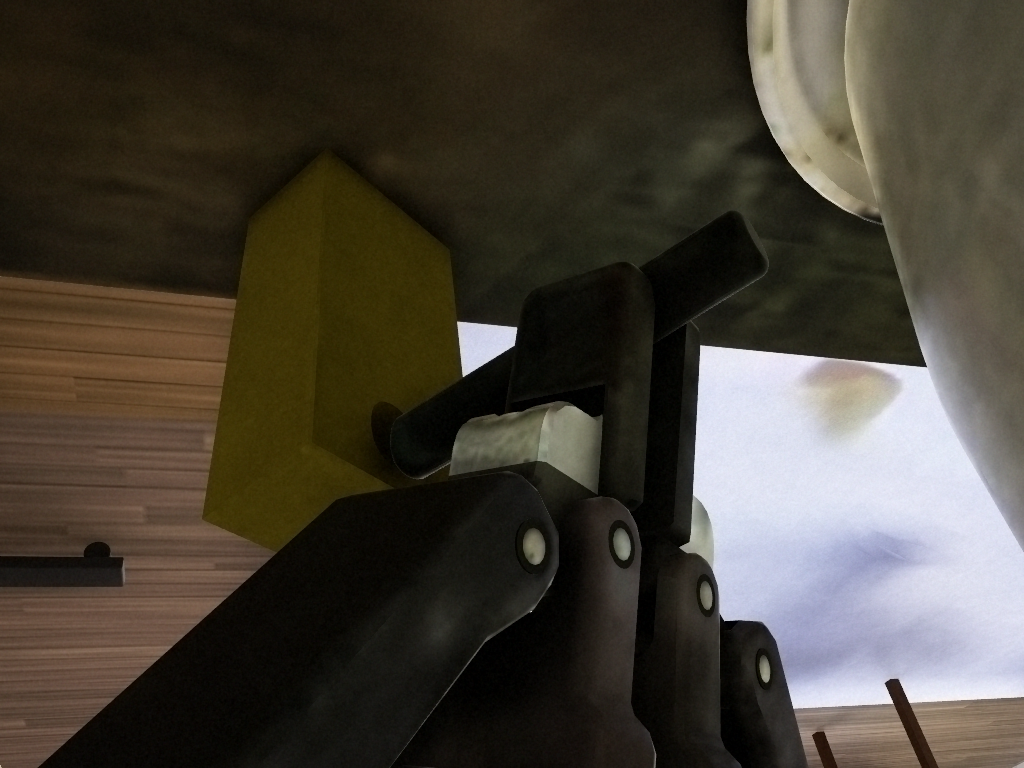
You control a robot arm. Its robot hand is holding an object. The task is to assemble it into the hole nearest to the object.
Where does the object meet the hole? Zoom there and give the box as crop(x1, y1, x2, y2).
crop(310, 330, 530, 550)
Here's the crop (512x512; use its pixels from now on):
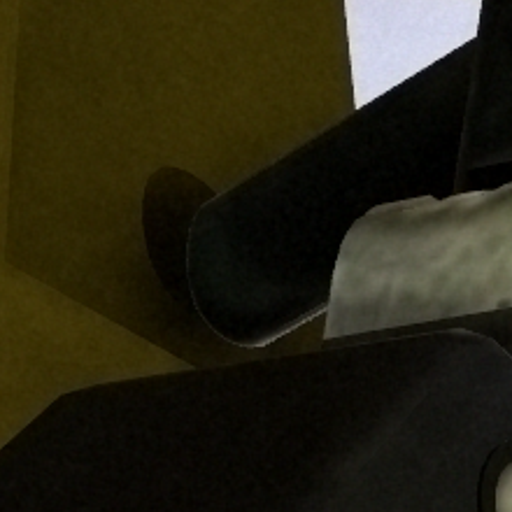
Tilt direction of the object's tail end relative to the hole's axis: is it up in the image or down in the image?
down
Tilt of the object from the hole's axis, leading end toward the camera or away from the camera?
away
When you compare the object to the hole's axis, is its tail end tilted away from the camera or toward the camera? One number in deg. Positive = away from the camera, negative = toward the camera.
-2.1
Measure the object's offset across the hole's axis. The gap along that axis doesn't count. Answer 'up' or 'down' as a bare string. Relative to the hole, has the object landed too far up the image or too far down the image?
down
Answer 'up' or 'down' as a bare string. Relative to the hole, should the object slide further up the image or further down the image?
up
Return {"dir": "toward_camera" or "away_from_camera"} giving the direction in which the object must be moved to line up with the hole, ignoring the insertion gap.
{"dir": "away_from_camera"}
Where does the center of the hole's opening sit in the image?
[199, 248]
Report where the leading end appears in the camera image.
[219, 282]
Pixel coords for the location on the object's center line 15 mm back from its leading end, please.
[361, 196]
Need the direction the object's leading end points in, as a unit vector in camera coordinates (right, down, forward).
[-0.77, 0.47, 0.44]
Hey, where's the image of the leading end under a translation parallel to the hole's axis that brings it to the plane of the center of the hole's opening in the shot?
[184, 305]
